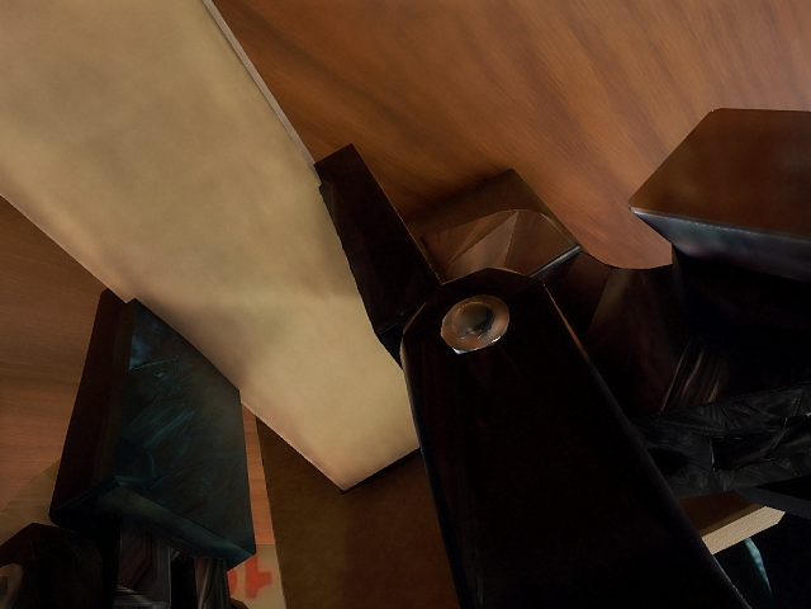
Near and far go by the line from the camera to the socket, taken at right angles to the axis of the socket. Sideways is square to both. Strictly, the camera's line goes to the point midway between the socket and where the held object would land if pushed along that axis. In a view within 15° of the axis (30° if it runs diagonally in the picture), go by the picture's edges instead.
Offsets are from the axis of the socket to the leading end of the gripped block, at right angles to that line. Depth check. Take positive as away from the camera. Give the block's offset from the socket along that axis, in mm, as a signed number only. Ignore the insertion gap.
-2

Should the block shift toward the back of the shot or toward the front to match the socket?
Toward the back

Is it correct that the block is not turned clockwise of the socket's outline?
Yes

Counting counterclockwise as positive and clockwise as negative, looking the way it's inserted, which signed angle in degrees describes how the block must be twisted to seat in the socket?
-3°

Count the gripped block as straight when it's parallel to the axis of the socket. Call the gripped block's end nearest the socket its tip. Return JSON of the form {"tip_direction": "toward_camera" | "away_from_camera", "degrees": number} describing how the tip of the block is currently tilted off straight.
{"tip_direction": "toward_camera", "degrees": 9}

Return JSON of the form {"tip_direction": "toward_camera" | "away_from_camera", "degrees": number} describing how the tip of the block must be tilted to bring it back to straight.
{"tip_direction": "away_from_camera", "degrees": 9}
